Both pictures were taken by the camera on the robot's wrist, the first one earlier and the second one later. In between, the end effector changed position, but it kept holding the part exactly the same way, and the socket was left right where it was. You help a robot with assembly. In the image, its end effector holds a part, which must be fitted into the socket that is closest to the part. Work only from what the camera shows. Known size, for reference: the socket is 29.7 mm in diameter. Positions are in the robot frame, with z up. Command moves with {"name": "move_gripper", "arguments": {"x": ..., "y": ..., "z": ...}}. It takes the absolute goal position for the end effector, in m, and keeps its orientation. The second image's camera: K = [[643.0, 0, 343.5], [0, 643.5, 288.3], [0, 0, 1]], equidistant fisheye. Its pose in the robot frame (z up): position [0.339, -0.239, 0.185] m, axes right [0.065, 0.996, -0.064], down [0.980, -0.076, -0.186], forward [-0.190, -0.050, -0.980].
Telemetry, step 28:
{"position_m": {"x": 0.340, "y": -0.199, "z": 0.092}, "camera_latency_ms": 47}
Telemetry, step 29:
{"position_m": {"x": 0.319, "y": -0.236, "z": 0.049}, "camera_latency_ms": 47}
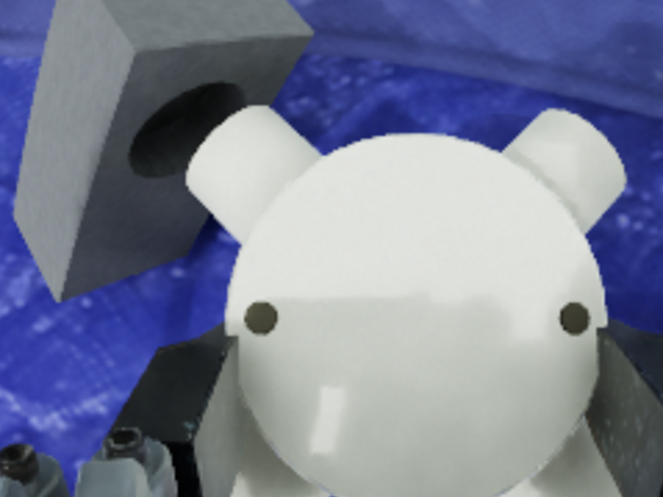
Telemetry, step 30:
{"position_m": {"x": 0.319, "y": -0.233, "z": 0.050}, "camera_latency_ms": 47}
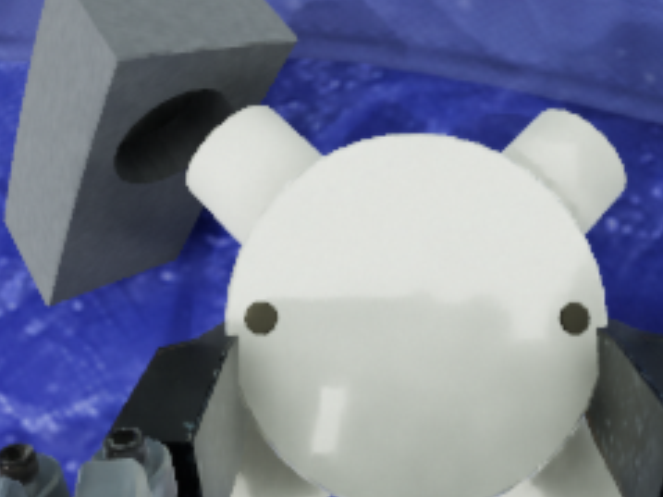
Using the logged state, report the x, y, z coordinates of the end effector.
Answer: {"x": 0.319, "y": -0.233, "z": 0.050}
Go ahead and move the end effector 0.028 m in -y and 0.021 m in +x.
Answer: {"name": "move_gripper", "arguments": {"x": 0.340, "y": -0.261, "z": 0.050}}
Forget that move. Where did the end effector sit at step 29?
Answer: {"x": 0.319, "y": -0.236, "z": 0.049}
